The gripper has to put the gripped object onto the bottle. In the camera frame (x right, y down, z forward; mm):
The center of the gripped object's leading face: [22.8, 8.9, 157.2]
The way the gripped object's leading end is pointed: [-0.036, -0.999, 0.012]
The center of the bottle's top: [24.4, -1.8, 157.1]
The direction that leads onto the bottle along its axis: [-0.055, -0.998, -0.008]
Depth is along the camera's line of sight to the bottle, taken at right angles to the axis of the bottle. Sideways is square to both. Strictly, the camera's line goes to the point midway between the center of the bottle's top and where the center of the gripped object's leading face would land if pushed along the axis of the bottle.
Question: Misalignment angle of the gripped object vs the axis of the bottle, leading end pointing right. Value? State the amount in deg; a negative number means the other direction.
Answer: 1
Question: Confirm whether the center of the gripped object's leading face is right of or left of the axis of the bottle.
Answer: left
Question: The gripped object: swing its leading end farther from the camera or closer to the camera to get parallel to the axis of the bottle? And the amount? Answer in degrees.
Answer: closer, 1°
